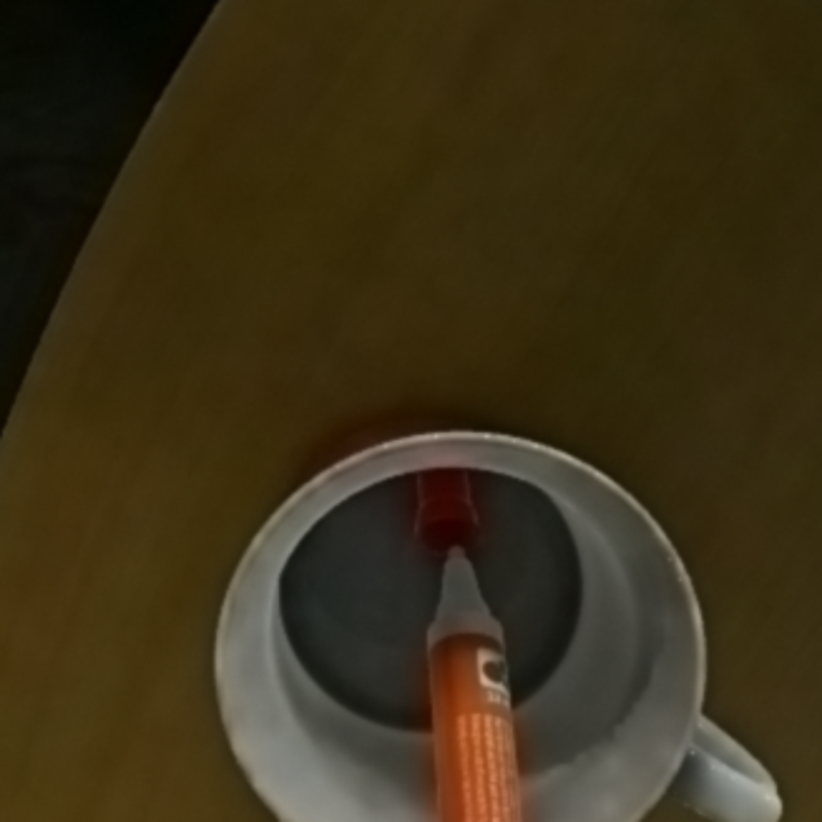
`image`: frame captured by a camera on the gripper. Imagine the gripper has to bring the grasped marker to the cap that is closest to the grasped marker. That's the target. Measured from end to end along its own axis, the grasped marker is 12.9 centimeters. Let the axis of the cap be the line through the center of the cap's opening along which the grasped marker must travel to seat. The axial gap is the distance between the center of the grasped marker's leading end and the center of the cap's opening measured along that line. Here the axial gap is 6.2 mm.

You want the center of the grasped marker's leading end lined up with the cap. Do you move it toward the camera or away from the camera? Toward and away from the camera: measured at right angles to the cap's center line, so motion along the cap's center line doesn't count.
away
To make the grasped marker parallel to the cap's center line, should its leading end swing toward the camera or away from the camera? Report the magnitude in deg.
toward, 1 degree
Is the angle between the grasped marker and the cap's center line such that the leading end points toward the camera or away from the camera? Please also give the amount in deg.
away, 1 degree
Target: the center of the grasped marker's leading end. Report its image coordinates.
(455, 549)
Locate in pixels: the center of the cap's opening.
(448, 535)
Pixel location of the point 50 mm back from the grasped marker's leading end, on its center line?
(473, 732)
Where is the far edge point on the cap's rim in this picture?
(449, 551)
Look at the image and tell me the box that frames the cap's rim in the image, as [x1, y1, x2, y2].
[421, 518, 474, 551]
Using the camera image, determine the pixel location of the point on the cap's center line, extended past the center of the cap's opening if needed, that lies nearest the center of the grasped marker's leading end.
(449, 554)
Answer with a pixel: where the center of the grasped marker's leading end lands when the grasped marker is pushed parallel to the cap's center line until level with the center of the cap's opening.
(454, 529)
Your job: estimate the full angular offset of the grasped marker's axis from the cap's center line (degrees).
1 degree
